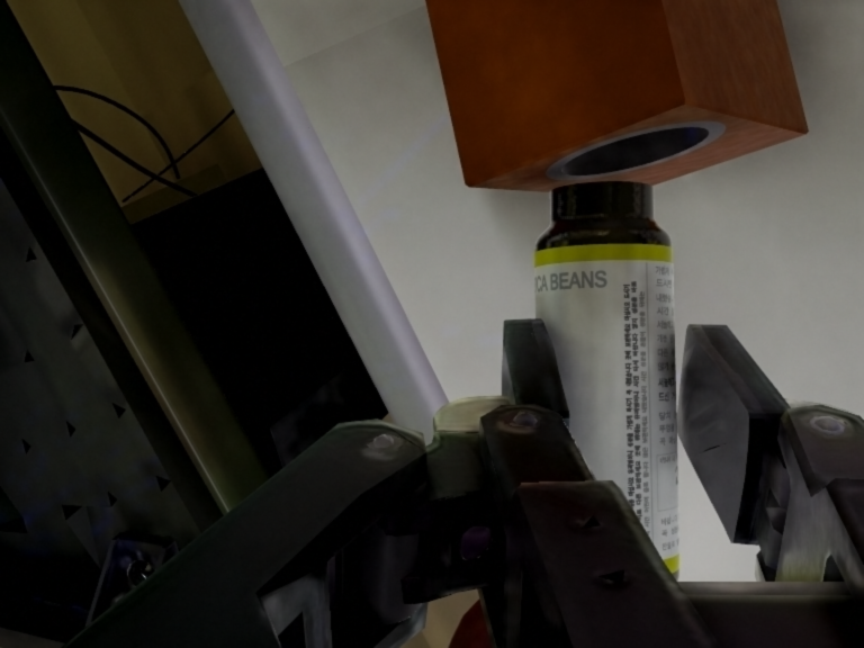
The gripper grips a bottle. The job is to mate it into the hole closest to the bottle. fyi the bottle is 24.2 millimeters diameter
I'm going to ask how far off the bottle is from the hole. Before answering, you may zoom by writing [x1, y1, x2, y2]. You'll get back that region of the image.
[354, 30, 864, 540]
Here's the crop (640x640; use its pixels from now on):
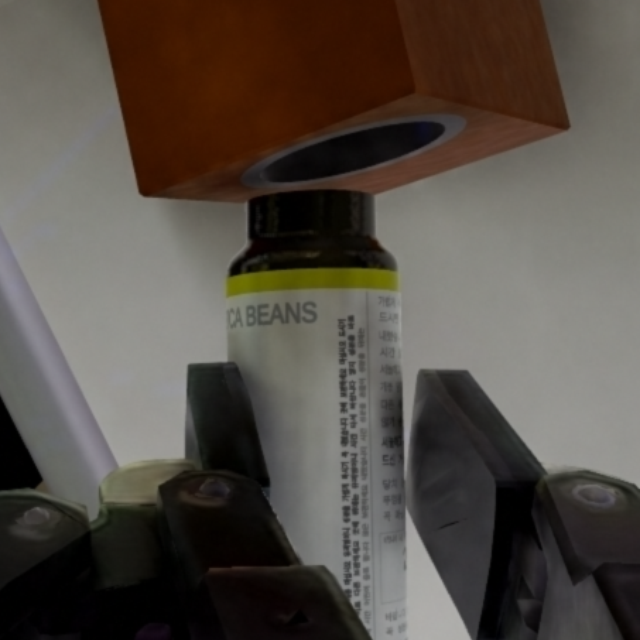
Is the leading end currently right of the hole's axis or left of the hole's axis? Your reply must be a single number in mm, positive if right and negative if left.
-7.0
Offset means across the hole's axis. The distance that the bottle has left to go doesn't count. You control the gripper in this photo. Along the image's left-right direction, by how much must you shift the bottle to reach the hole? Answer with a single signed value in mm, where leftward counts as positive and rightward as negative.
-7.0 mm
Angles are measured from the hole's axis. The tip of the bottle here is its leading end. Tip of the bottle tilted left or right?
Right
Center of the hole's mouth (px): (351, 153)
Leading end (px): (310, 200)
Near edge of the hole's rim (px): (348, 133)
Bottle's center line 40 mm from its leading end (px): (316, 483)
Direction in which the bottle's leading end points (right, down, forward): [-0.02, -1.00, 0.03]
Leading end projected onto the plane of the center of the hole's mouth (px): (302, 165)
